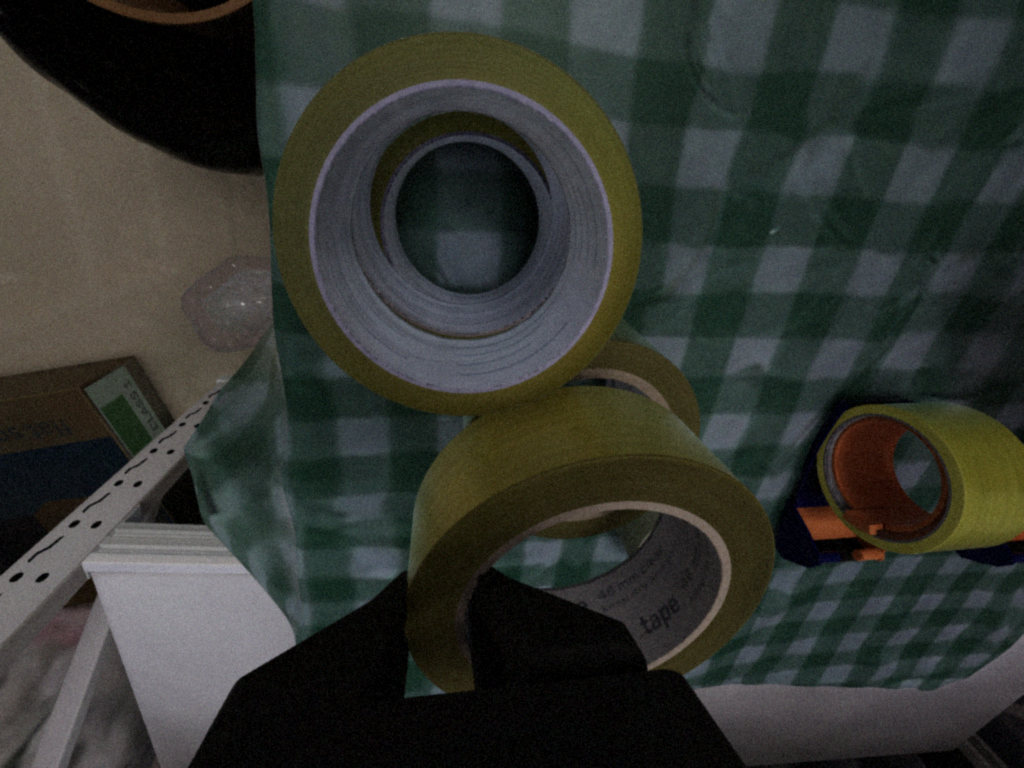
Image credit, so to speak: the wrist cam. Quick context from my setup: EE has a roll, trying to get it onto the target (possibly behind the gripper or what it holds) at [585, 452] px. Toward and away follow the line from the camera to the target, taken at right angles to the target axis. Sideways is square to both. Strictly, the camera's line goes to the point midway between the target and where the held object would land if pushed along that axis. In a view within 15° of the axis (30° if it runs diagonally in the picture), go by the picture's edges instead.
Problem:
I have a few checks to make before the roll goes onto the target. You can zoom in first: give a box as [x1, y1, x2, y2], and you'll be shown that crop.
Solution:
[270, 260, 760, 750]
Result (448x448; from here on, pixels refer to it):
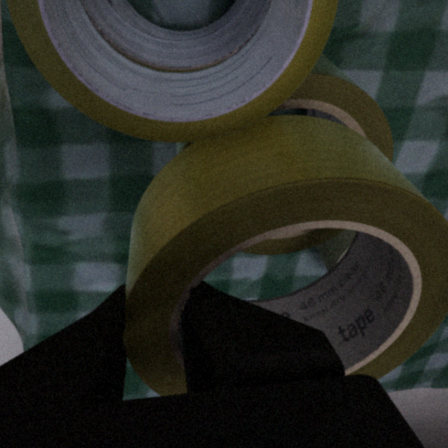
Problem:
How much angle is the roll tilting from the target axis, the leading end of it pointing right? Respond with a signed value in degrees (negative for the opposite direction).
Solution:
-1.3
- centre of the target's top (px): (288, 176)
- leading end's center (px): (268, 234)
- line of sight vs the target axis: 40.2°
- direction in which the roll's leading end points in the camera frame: [-0.14, -0.44, 0.89]
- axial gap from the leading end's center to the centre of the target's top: 33.1 mm
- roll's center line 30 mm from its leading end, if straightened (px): (288, 297)
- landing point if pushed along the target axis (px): (253, 186)
